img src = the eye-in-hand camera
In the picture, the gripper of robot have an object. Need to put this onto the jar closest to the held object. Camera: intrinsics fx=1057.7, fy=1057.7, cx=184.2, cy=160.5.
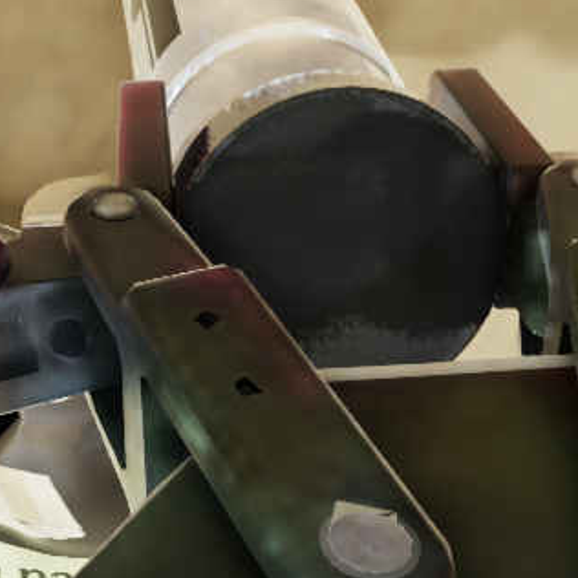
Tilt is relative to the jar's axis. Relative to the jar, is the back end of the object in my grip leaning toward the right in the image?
Yes
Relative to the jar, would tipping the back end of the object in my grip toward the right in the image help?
No
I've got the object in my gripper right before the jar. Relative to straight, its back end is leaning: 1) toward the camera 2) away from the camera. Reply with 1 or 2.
1
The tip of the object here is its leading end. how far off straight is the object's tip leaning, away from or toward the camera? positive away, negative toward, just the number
+18°
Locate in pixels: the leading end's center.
(321, 226)
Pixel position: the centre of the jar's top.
(297, 192)
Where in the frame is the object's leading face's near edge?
(267, 81)
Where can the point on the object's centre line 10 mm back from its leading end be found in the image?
(338, 251)
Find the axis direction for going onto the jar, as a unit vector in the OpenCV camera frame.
[-0.10, -0.55, 0.83]
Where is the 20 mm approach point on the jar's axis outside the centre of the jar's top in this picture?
(326, 278)
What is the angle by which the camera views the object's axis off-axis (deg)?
22 deg
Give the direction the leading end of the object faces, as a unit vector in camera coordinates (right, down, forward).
[-0.09, -0.26, 0.96]
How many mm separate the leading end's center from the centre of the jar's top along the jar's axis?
10.1 mm
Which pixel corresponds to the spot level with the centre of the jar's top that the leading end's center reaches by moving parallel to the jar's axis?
(307, 185)
